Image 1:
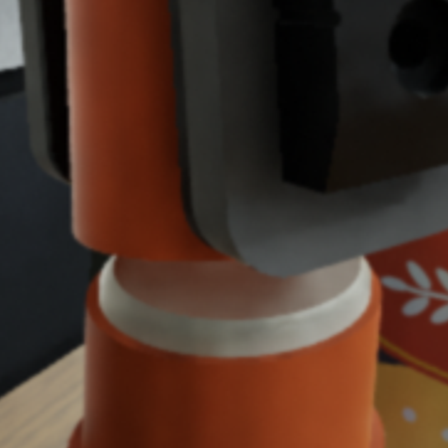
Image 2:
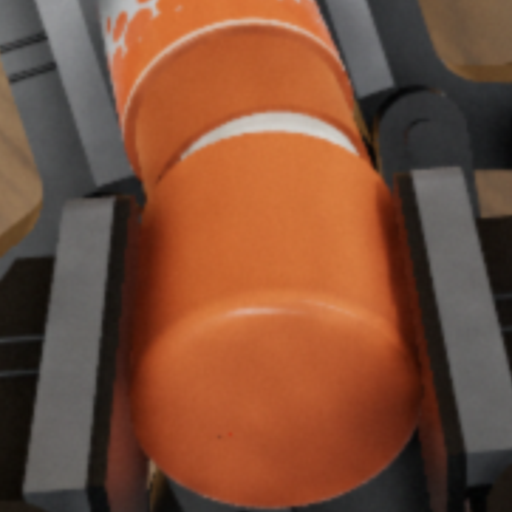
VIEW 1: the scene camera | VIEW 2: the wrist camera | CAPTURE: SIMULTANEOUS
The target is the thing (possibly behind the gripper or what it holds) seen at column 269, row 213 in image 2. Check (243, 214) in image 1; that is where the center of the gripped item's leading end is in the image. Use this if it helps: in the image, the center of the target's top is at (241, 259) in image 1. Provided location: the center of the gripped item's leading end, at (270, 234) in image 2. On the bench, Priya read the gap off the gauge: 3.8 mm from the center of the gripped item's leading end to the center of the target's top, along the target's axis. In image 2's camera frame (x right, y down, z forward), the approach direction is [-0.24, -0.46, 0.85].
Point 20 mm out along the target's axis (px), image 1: (253, 34)
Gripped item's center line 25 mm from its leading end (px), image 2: (277, 417)
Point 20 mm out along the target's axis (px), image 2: (312, 343)
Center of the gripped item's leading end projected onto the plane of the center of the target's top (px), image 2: (262, 211)
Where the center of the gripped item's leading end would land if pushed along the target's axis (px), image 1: (241, 255)
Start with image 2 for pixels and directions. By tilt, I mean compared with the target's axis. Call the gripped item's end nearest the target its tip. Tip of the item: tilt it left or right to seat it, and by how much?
Left by 10.2°
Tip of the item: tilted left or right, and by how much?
Right by 10.2°
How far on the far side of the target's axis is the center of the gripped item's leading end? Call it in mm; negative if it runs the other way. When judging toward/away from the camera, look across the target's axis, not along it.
-0.6
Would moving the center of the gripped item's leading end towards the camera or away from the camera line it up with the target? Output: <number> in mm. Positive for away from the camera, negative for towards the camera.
0.6
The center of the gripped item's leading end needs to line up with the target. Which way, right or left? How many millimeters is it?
Right, 0.7 mm
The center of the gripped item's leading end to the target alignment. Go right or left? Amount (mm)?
Right, 0.7 mm
